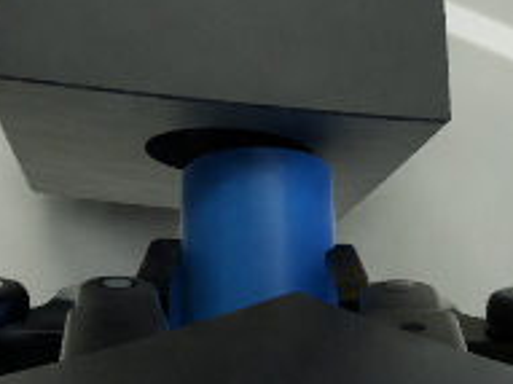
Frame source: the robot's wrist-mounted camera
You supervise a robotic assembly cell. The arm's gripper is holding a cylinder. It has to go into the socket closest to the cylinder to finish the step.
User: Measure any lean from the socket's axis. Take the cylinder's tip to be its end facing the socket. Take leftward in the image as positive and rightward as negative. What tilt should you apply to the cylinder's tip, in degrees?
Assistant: -3°

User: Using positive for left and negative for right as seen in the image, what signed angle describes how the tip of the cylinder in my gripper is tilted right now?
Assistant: 3°

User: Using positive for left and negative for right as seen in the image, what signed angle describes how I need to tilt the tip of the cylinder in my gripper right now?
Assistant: -3°

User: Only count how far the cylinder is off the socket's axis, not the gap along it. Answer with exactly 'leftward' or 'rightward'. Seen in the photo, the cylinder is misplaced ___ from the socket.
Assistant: rightward

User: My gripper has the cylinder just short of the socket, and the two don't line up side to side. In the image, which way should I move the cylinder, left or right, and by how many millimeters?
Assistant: Left, 6.2 mm

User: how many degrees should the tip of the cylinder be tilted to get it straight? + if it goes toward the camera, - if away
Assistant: +6°

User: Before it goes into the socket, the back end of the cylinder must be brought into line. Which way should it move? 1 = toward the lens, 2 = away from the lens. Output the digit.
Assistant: 2
